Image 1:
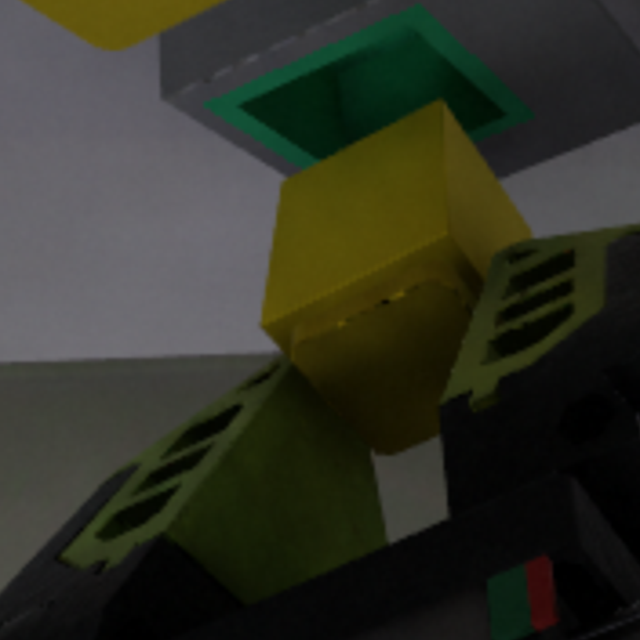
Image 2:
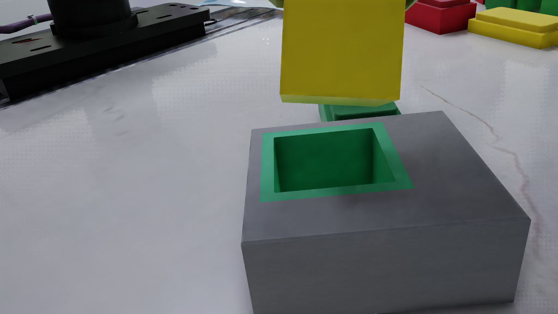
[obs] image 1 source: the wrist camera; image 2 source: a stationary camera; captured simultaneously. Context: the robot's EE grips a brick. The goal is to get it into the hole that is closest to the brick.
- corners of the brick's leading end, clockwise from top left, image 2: [279, 94], [400, 99], [377, 106], [281, 102]
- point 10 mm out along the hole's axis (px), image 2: [326, 129]
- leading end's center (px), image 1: [409, 206]
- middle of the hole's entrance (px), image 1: [377, 110]
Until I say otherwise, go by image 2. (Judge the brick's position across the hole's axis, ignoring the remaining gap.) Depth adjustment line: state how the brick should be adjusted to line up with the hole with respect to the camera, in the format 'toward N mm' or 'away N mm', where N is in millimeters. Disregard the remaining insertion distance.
away 1.9 mm
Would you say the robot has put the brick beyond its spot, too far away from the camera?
No
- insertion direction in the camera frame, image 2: [0.10, 0.86, 0.49]
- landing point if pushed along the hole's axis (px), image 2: [336, 159]
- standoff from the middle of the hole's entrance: 20.3 mm
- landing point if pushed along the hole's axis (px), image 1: [395, 110]
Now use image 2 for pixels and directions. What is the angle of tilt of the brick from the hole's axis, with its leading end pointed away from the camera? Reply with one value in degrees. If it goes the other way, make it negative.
-27
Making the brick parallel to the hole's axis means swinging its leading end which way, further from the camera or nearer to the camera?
further
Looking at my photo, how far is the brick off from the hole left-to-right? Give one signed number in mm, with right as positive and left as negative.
+2.6 mm
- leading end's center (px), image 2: [333, 101]
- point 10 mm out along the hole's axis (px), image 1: [384, 157]
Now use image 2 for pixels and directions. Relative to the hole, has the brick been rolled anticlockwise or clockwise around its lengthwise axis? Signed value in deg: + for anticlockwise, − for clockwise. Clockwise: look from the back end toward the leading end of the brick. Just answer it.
-2
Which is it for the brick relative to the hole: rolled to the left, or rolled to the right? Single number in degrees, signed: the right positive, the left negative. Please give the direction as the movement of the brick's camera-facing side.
-2
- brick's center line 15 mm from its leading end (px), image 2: [336, 50]
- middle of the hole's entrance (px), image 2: [328, 157]
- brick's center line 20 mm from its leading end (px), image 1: [409, 276]
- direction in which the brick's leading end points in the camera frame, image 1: [-0.08, -0.56, 0.82]
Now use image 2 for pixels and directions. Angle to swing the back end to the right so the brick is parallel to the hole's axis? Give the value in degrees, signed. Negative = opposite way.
-6
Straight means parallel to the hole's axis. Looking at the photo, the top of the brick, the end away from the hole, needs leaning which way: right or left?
left
